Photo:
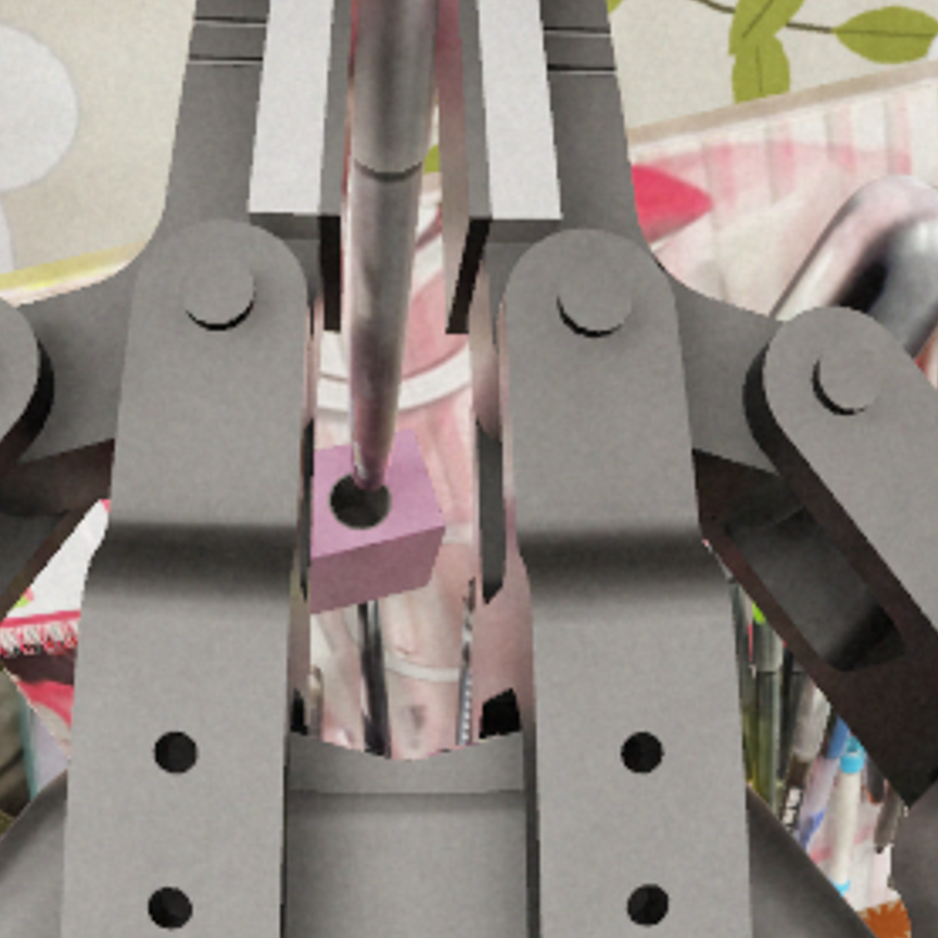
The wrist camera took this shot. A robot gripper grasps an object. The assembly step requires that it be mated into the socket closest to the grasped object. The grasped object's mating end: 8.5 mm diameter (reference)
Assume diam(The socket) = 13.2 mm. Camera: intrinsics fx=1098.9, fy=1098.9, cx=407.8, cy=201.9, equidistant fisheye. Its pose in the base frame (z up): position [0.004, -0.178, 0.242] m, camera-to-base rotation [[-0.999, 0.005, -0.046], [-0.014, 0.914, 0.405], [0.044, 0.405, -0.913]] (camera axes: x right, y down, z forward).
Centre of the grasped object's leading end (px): (369, 477)
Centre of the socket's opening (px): (360, 500)
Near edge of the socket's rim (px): (356, 528)
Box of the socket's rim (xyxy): [330, 473, 389, 528]
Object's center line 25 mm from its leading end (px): (372, 435)
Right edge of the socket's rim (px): (389, 504)
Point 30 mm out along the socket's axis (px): (366, 443)
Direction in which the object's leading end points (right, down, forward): [-0.05, 0.55, 0.83]
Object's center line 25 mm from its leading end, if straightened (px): (376, 426)
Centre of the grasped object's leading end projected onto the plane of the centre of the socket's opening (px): (367, 497)

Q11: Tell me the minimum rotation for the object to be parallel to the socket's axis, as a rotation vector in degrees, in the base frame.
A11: [4, -1, -2]

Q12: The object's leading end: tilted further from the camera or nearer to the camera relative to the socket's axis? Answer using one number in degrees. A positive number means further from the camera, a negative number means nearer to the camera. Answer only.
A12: +4

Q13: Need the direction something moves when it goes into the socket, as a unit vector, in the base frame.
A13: [0.05, 0.88, -0.47]

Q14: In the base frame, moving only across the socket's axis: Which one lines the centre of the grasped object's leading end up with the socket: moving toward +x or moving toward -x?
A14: +x

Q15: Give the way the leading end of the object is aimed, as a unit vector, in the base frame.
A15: [0.01, 0.84, -0.54]

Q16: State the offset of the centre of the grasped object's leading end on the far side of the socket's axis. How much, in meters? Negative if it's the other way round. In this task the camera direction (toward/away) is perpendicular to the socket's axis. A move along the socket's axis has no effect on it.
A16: +0.0010

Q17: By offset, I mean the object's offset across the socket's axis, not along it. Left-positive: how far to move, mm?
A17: 1.5 mm

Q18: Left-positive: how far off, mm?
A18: -1.5 mm

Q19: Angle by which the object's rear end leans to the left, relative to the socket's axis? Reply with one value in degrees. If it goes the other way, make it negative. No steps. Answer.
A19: +1
